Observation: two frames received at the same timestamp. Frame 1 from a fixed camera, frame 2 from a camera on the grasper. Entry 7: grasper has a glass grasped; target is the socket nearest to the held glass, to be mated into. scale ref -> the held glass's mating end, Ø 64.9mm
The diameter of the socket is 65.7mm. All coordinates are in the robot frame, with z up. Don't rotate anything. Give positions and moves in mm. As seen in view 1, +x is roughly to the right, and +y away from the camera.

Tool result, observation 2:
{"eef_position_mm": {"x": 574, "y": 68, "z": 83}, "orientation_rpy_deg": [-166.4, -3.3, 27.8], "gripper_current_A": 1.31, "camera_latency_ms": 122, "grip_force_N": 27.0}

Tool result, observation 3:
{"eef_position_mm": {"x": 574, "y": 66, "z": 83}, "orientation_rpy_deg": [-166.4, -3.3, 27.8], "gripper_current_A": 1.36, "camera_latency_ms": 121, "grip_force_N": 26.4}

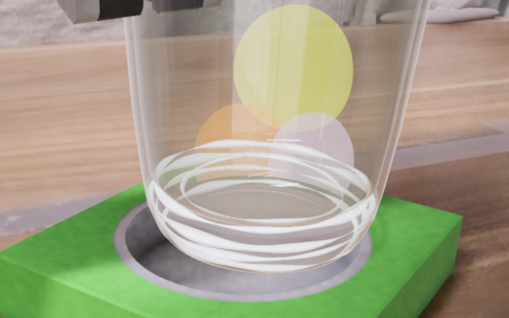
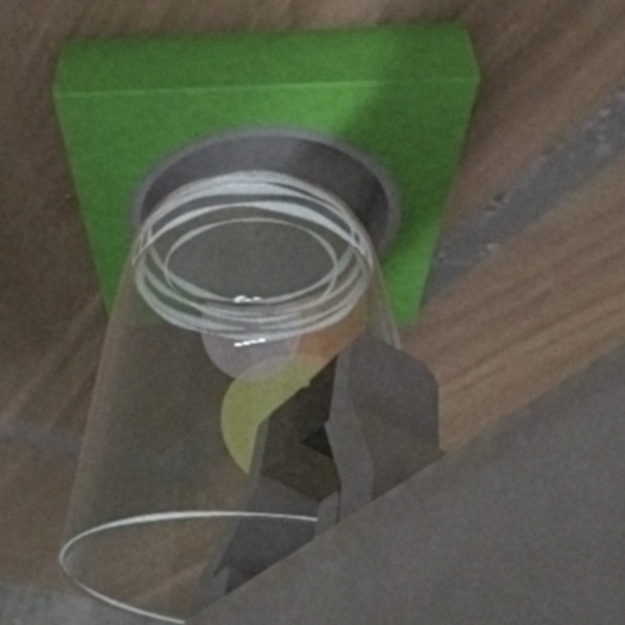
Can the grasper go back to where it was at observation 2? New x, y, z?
{"x": 574, "y": 68, "z": 83}

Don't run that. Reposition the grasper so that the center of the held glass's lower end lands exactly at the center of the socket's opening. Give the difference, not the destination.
{"x": -5, "y": -1, "z": -2}
